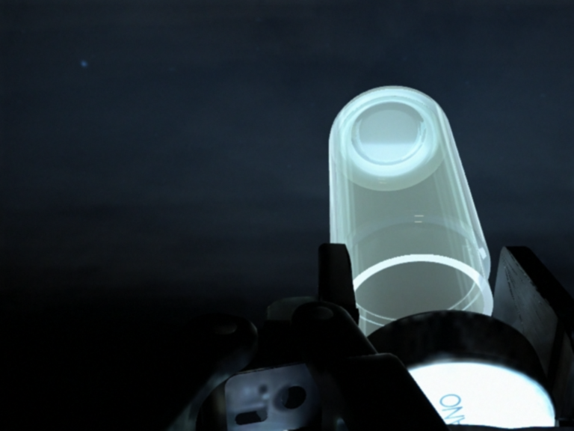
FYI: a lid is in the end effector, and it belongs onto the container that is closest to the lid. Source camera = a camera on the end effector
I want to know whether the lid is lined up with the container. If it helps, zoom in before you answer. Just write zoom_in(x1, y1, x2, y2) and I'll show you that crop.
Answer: zoom_in(244, 101, 574, 431)
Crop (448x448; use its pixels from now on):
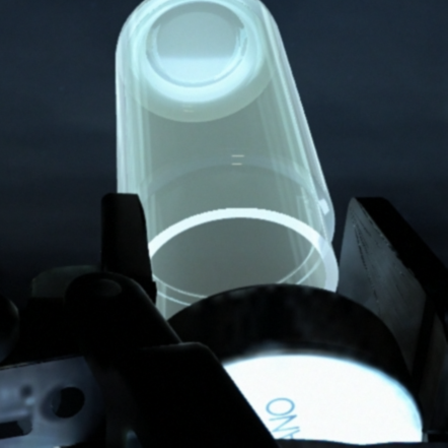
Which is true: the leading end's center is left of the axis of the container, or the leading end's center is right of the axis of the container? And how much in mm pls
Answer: right, 3 mm
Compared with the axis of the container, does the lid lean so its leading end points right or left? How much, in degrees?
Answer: left, 1.7°
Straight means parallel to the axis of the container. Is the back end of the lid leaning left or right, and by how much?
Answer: Right, 1.7°
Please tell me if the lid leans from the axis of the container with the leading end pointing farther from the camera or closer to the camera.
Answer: farther
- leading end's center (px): (264,379)
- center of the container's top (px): (233,285)
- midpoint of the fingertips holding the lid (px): (237,240)
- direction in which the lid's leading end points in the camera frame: [0.03, -0.57, 0.82]
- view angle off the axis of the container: 46.3°
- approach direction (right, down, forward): [0.05, -0.61, 0.79]
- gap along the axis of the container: 22 mm
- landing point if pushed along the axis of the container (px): (248,283)
